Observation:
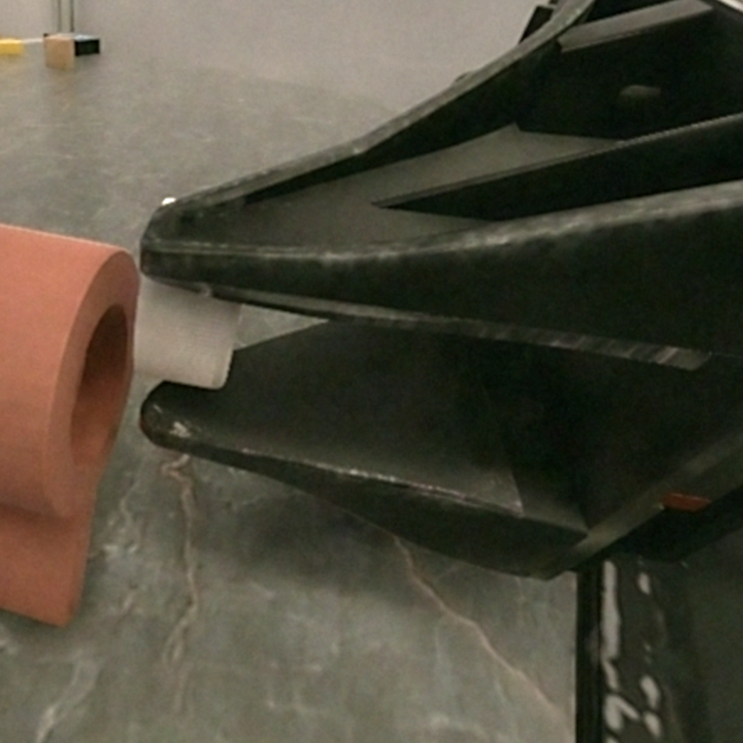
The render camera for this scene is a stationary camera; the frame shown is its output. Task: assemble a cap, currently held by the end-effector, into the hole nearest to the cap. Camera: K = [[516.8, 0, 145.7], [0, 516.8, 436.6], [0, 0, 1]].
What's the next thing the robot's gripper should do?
Tilt the cap's tail end 3° toward the viewer, pivoting on its leading end. Shift the cap 19.2 mm toward the bottom of the picture and 0.7 mm away from the viewer. Then guide it straight in.
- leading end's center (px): (153, 291)
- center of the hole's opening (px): (102, 388)
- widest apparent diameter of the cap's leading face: 179 px
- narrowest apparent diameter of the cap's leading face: 25 px
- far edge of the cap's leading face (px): (162, 301)
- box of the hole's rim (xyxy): [70, 303, 127, 469]
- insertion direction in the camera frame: [-0.96, -0.24, 0.16]
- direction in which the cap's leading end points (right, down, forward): [-0.97, -0.20, 0.11]
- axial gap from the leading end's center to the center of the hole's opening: 6.0 mm
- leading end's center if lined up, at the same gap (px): (132, 395)
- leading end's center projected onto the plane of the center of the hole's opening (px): (122, 284)
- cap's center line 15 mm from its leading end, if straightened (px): (236, 308)
